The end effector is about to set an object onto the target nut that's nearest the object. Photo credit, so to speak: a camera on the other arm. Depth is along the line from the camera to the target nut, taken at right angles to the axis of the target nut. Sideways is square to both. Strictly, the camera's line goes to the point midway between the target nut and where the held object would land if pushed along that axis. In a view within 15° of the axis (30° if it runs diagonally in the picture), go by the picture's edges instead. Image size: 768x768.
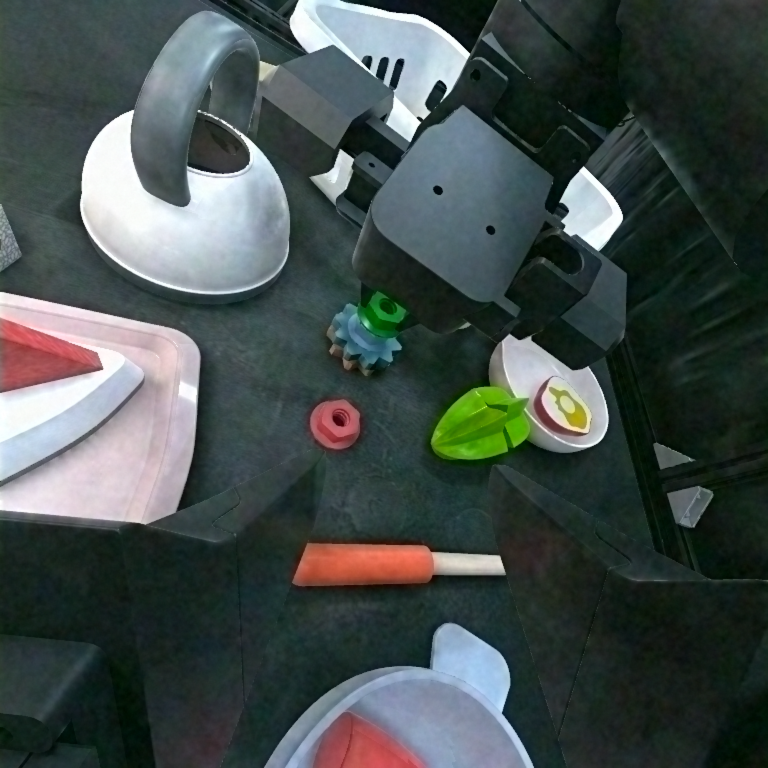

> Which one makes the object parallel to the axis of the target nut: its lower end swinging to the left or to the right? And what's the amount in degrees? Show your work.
Lower end at (380, 317)
10 mm back along its center line: (386, 308)
If it were straight, that would be at (386, 308)
The difference has a component of 0.2 px to the left
At about 1.55 px/mm, that's 0.2 / 1.55 = 0.1 mm
Its top leans asin(0.1 / 10) = 1° that way, so its lower end points to the right
Answer: Left, 1°

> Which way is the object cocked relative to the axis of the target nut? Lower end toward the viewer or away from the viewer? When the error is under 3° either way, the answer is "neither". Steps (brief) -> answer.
If it were straight, the object would be seen about 46° from end-on
It's seen about 45° from end-on
Its top leans 46 - 45 = 1° toward the viewer, so its lower end points away from the viewer
Answer: neither

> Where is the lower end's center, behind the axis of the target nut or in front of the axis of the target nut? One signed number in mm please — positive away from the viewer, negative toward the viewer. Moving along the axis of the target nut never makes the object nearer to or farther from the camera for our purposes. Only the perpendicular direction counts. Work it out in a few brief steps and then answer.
Lower end at (380, 317), target nut at (376, 322)
Gap along the axis ≈ 8.6 mm
Pushed straight on, it lands at (375, 324)
Its miss has a component of 3.0 px toward the viewer
Scale that way ≈ 1.02 px/mm
Offset = 3.0 / 1.02 = 2.9 mm
Answer: -2.9
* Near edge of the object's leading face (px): (369, 332)
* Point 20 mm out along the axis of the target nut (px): (389, 304)
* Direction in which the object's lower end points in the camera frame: [-0.41, 0.45, 0.79]
